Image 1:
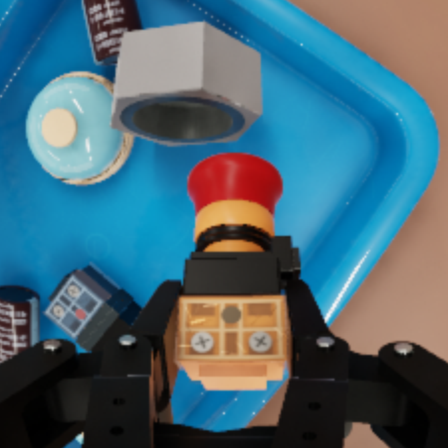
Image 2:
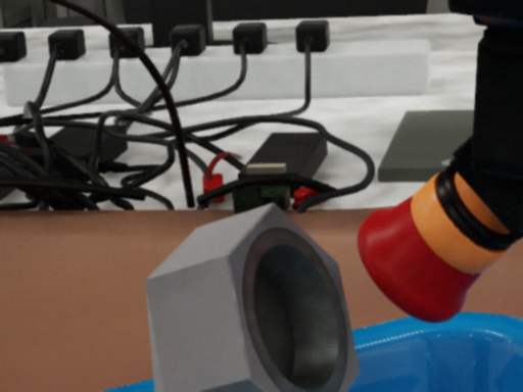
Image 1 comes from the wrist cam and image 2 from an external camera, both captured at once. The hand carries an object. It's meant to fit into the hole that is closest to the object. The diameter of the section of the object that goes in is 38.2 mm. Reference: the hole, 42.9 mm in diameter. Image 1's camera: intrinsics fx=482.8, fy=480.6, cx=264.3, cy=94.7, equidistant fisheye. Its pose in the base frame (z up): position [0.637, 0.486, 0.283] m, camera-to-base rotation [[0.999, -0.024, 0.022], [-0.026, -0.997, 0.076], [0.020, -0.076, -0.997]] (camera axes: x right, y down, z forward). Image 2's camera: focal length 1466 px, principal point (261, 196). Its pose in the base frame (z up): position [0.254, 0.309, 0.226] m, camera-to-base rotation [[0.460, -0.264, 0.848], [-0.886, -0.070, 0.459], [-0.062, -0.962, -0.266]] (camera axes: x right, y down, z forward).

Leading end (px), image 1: (235, 178)
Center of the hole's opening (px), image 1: (182, 122)
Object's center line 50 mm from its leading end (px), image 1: (234, 292)
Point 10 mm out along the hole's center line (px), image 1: (181, 144)
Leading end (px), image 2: (402, 273)
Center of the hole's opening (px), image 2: (297, 316)
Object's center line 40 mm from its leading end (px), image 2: (496, 190)
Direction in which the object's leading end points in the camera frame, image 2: [-0.61, 0.60, 0.52]
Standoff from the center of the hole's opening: 25.0 mm
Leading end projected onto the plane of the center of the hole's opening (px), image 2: (330, 293)
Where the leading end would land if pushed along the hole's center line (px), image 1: (234, 121)
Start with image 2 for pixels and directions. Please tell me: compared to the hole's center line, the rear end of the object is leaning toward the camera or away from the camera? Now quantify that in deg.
Toward, 4.9°
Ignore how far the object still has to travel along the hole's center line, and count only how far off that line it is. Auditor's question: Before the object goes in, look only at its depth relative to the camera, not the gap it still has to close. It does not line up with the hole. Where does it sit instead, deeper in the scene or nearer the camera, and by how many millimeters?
Deeper in the scene, 21.8 mm
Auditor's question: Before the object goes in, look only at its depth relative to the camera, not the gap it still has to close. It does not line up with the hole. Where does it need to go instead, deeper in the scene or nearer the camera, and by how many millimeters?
Nearer the camera, 21.8 mm
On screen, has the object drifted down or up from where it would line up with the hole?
Up
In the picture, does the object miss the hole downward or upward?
It misses upward in the picture.
